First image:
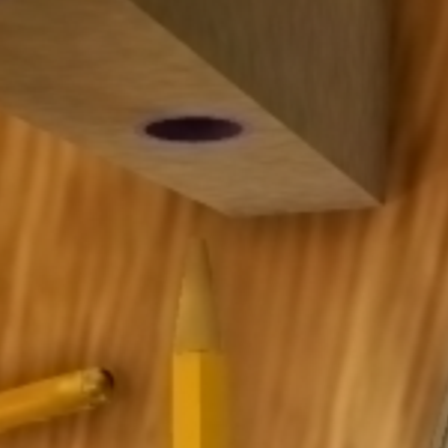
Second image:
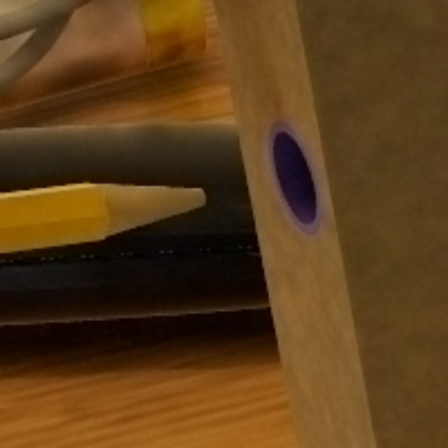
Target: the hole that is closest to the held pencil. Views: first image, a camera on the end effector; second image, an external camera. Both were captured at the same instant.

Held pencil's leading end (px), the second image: (202, 197)
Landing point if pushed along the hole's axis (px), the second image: (295, 167)
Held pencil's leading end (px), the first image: (197, 240)
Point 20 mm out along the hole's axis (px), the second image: (150, 224)
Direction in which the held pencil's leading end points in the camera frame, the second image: [0.88, -0.15, 0.45]
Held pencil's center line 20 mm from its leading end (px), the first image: (198, 402)

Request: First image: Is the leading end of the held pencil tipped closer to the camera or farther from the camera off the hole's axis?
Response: Farther

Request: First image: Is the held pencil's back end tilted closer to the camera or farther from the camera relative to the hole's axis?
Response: Closer
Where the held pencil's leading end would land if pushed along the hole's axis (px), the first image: (195, 126)
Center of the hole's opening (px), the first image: (194, 130)
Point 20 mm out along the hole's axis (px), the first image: (197, 301)

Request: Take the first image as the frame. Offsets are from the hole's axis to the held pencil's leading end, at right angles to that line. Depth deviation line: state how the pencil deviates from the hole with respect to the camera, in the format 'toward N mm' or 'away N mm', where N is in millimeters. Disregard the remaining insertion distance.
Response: toward 1.8 mm
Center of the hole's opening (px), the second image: (294, 178)

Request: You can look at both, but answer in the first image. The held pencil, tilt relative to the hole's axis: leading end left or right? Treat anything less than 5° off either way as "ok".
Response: ok

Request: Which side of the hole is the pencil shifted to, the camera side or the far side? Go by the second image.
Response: The camera side, 1.4 mm.

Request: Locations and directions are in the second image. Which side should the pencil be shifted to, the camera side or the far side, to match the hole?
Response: The far side, 1.4 mm.
